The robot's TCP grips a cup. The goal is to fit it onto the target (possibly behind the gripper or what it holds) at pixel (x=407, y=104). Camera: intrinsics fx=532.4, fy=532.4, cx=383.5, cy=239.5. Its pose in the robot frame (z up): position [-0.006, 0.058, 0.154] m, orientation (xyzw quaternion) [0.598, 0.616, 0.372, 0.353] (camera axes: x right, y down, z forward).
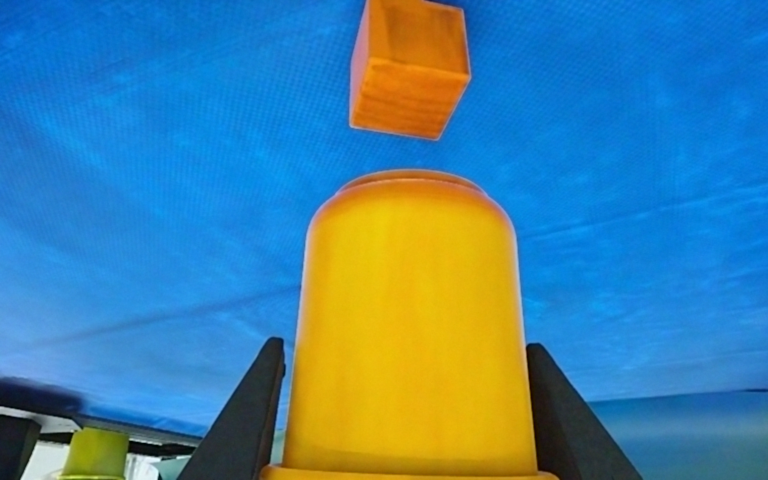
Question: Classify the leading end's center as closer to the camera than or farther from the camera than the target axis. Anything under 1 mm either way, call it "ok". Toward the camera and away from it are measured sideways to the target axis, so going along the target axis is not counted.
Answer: Farther
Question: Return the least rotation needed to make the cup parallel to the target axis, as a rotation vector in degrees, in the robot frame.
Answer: [-2, -7, 0]
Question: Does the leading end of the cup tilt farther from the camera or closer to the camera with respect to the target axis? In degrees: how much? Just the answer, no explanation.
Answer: 7° closer
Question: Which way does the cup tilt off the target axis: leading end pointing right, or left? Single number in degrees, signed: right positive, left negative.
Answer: 3
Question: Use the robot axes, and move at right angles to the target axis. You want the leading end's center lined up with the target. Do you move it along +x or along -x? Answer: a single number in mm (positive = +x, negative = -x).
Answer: -8.8
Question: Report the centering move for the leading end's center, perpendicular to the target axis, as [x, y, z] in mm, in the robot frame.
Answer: [-8.8, -0.9, 0.0]
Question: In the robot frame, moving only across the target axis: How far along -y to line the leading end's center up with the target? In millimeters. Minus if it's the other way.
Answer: 0.9
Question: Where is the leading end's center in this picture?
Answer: (410, 205)
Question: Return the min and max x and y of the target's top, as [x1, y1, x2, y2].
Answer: [348, 58, 473, 142]
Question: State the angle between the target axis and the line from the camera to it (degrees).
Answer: 47
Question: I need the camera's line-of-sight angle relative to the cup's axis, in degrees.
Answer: 65
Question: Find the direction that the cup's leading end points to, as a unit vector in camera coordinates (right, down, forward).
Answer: [0.03, -0.93, 0.36]
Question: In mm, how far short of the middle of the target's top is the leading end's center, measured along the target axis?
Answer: 24.8 mm
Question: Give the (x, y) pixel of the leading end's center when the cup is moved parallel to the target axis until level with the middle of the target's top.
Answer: (407, 127)
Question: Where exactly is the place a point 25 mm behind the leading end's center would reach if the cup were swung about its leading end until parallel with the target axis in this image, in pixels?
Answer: (414, 300)
